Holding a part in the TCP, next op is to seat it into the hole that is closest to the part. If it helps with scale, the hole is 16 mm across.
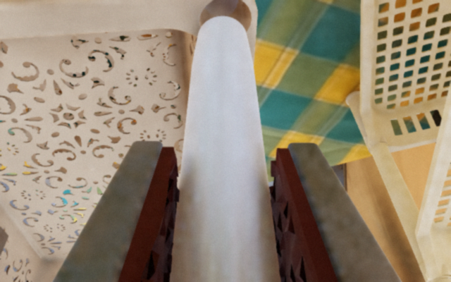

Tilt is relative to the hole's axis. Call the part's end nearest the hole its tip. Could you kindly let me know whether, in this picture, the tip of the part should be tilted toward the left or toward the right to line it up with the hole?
The tip should be tilted toward the left.
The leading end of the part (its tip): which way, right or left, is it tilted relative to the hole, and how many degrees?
Right, 5°
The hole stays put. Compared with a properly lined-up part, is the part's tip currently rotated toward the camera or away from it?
The tip is rotated 9° away from the camera.
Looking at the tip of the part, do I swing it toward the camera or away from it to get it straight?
Toward
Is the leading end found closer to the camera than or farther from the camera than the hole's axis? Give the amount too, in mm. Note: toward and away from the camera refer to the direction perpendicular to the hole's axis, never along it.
2 mm farther
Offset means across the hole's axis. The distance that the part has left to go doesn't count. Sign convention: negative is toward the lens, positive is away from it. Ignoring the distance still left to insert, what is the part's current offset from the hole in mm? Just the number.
2
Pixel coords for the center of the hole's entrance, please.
[225, 20]
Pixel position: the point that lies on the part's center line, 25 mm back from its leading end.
[222, 84]
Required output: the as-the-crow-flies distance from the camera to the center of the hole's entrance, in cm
13.1 cm
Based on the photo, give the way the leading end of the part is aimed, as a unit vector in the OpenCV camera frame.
[-0.01, -0.67, 0.74]
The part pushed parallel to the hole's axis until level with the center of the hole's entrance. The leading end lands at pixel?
[220, 27]
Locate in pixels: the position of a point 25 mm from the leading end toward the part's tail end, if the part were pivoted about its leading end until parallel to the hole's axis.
[233, 94]
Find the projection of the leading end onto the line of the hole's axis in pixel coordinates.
[227, 32]
